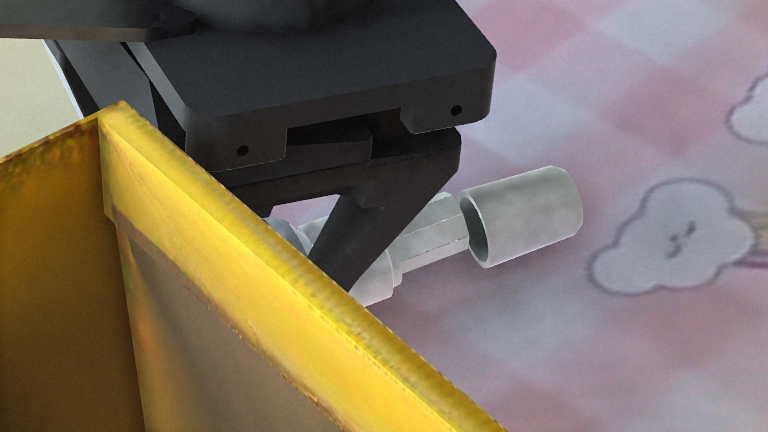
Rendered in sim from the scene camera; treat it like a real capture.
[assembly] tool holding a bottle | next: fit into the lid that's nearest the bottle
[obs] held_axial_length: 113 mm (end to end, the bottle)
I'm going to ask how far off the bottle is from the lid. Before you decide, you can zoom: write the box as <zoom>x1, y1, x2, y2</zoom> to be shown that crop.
<zoom>380, 130, 560, 310</zoom>
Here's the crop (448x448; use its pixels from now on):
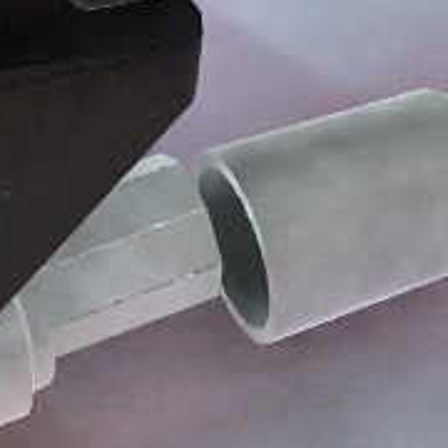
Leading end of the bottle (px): [189, 224]
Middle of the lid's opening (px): [233, 247]
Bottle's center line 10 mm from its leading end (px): [89, 261]
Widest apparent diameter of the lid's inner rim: 168 px
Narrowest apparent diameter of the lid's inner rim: 49 px
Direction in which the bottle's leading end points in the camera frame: [0.91, -0.33, 0.26]
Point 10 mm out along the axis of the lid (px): [132, 281]
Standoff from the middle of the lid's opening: 2.9 mm
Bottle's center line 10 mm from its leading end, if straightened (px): [88, 257]
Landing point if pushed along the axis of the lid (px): [218, 214]

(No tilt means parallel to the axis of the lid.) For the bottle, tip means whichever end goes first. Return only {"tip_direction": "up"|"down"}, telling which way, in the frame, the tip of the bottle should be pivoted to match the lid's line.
{"tip_direction": "down"}

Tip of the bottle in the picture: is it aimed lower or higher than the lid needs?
higher
